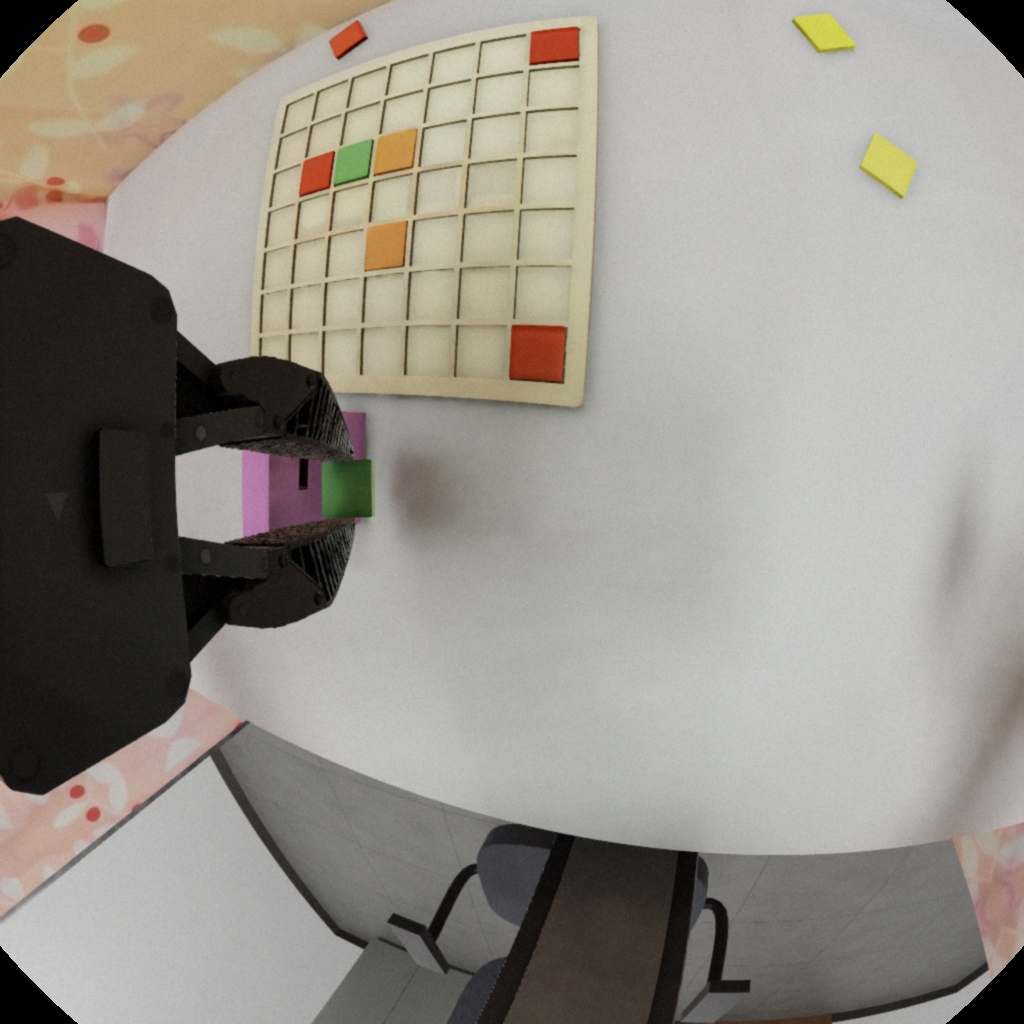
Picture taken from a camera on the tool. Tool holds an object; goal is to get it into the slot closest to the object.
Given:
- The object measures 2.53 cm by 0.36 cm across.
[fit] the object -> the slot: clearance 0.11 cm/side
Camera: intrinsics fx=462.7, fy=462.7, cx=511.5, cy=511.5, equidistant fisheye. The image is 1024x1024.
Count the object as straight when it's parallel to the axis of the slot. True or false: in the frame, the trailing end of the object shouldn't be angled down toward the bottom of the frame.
False
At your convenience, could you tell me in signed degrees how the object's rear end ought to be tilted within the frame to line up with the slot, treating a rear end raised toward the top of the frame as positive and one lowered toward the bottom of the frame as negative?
-10°
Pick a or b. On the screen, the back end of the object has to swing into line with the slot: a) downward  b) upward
a
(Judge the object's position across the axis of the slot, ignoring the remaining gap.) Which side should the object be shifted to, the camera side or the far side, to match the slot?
The far side, 1.6 mm.
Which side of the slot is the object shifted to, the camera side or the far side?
The camera side, 1.6 mm.
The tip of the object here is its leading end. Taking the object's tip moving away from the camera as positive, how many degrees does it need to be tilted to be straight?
11°
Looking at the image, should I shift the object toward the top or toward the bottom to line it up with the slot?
Shift it toward the top of the image.
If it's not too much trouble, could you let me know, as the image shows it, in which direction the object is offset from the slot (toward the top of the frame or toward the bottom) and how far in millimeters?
Toward the bottom of the frame, 12.9 mm
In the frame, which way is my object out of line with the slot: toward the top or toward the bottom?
bottom
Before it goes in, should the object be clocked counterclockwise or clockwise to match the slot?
counterclockwise
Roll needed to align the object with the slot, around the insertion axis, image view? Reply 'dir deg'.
ccw 8
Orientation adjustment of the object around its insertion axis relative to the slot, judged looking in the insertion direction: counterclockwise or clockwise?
counterclockwise
